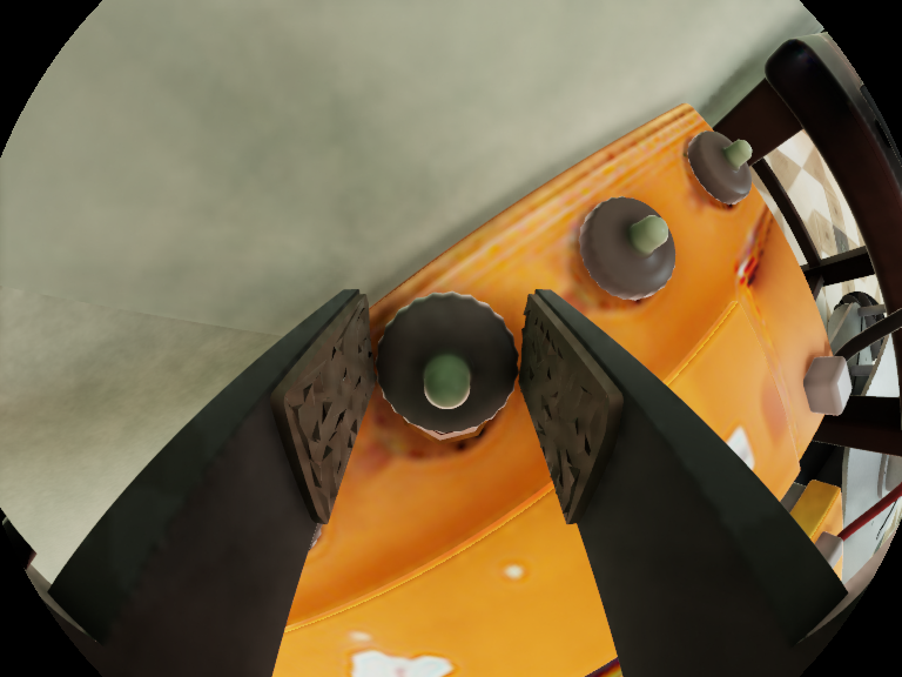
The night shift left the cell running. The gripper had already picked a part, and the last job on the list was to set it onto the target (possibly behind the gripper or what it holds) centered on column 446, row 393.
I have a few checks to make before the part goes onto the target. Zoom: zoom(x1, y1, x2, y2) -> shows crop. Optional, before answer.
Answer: zoom(340, 190, 640, 490)
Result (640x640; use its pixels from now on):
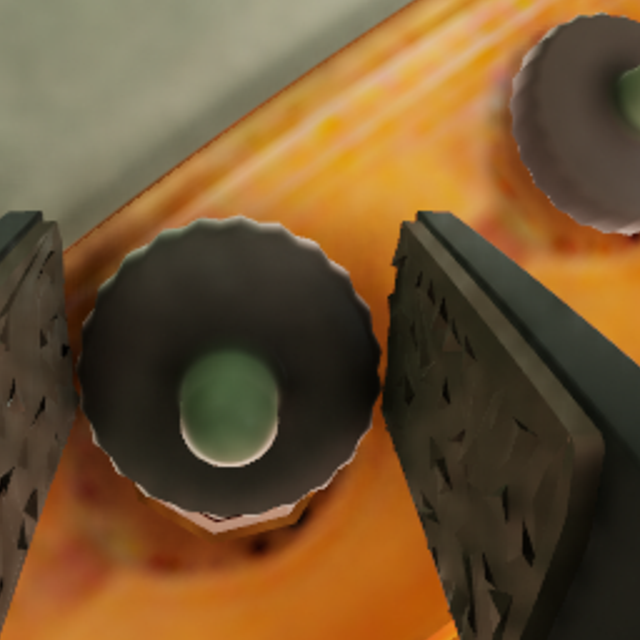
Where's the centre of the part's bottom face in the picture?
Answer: [229, 360]
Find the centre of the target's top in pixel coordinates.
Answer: [227, 434]
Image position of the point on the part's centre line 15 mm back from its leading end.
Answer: [229, 398]
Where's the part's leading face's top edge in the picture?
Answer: [229, 213]
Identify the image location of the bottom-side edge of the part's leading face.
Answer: [229, 492]
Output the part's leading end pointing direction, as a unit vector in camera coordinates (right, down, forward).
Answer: [-0.01, -0.20, 0.98]
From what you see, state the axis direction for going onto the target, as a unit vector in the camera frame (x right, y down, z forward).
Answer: [0.01, 0.07, 1.00]
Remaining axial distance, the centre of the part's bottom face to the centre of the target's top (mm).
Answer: Hard to tell when looking along the axis: probably 1 to 12 mm. A look from the side would help.
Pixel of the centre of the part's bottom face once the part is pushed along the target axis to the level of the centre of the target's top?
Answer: [230, 360]
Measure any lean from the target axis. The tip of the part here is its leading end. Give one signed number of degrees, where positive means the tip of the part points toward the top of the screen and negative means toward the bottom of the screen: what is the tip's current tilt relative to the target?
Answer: 16
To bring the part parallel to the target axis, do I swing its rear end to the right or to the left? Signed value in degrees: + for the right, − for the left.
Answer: -1
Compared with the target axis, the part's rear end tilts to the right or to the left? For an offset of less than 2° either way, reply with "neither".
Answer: neither
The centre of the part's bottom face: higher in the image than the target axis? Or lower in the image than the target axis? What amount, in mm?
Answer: 9.9 mm higher
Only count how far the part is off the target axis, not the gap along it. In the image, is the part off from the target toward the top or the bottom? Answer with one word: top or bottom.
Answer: top
